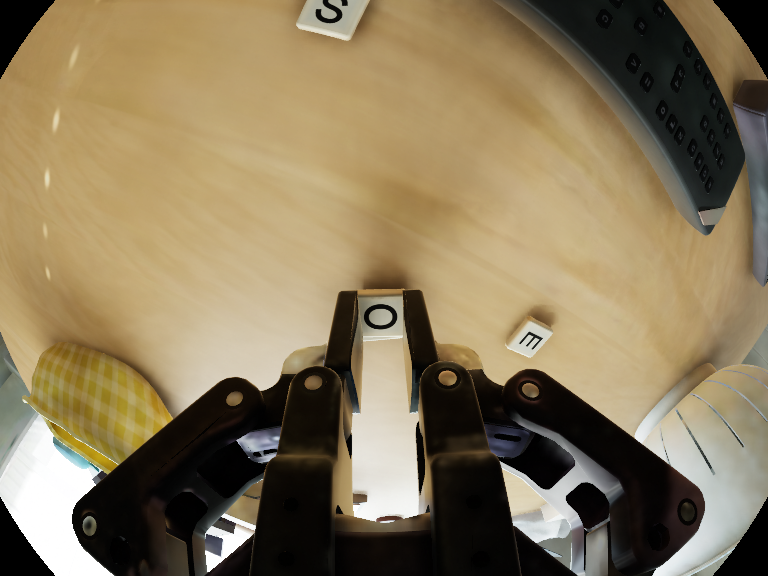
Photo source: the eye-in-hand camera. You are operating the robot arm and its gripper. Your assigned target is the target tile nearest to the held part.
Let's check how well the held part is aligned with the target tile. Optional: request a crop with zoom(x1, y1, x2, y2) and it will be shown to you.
zoom(300, 230, 460, 390)
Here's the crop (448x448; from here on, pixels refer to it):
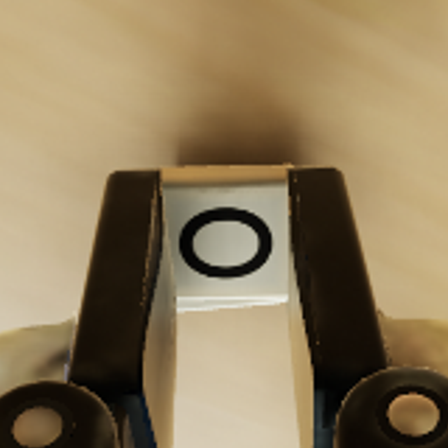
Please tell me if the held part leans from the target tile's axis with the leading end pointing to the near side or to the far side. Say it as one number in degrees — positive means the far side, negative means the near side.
+1.0
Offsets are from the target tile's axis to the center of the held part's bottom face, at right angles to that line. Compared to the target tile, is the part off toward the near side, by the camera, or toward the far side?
Toward the near side, 8.5 mm.
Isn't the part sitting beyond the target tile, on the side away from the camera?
No
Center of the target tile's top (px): (226,259)
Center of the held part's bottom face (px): (226,226)
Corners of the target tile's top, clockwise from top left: (148,208), (290,195), (297,304), (168,316)
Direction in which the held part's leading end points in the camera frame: [-0.02, -0.49, 0.87]
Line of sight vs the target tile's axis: 36.7 degrees
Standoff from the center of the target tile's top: 4.3 mm
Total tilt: 1.1 degrees
